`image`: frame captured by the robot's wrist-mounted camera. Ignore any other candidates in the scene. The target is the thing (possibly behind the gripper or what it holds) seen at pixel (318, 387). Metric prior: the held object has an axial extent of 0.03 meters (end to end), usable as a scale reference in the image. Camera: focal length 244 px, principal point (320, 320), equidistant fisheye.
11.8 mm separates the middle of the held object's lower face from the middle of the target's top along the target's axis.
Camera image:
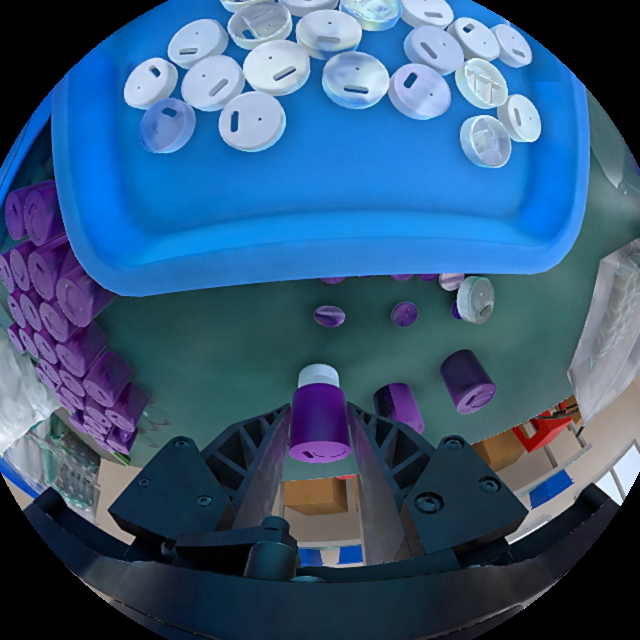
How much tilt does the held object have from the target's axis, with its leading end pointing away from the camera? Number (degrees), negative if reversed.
-3.9
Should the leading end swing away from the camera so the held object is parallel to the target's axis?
yes
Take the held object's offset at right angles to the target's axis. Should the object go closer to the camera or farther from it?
Farther
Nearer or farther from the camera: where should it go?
farther
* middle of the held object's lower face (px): (318, 398)
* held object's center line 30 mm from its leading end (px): (320, 453)
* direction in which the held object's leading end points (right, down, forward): [-0.03, -0.61, 0.79]
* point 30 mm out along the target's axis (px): (320, 434)
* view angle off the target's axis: 49.5°
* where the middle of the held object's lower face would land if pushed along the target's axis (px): (318, 381)
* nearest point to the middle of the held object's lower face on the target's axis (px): (319, 404)
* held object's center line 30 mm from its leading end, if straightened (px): (320, 451)
